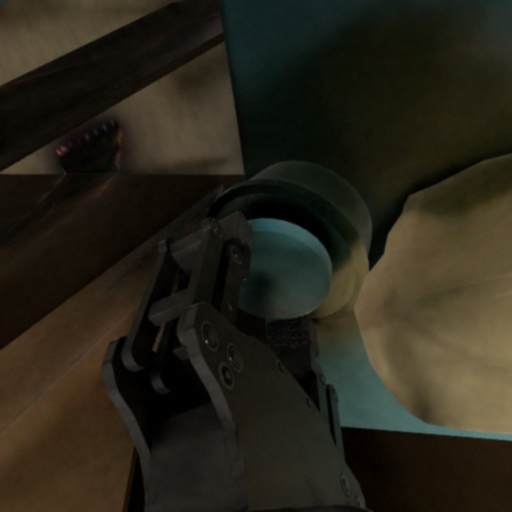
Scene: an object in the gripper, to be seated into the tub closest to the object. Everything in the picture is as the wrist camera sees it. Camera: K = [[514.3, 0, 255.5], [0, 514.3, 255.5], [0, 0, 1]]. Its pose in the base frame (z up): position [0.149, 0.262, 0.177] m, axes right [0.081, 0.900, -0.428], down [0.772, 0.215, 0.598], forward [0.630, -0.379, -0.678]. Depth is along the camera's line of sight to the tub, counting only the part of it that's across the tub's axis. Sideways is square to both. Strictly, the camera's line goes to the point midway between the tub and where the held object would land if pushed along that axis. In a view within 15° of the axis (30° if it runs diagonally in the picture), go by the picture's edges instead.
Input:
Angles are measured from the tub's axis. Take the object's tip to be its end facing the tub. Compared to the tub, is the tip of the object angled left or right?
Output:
Left.
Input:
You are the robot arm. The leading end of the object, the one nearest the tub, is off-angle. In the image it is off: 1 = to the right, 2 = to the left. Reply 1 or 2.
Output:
2
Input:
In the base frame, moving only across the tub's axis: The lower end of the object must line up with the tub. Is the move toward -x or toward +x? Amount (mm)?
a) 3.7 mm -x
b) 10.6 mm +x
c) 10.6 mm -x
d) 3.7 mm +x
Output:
b
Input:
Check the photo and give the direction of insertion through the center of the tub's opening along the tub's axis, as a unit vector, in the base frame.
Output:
[0.00, 0.00, -1.00]
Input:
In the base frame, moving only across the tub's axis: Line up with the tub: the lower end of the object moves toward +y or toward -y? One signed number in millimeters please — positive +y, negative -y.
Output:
-3.6
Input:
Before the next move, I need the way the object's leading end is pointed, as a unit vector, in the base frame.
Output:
[-0.03, -0.23, -0.97]
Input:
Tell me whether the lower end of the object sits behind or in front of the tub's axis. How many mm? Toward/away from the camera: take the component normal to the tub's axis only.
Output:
in front, 11.1 mm
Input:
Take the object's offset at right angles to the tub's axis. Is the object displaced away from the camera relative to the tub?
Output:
No
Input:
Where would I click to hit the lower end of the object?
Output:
[273, 261]
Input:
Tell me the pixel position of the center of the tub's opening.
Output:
[280, 260]
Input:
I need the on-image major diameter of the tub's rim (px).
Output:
157 px
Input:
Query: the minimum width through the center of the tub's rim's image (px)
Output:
108 px
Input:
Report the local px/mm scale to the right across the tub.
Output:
2.4
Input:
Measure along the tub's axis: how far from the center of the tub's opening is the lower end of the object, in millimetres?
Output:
13.0 mm
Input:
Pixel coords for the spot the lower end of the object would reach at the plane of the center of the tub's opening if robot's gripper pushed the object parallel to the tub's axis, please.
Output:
[287, 241]
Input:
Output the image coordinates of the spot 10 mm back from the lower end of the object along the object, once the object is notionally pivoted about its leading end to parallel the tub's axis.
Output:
[262, 278]
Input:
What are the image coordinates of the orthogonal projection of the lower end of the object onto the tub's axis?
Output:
[267, 280]
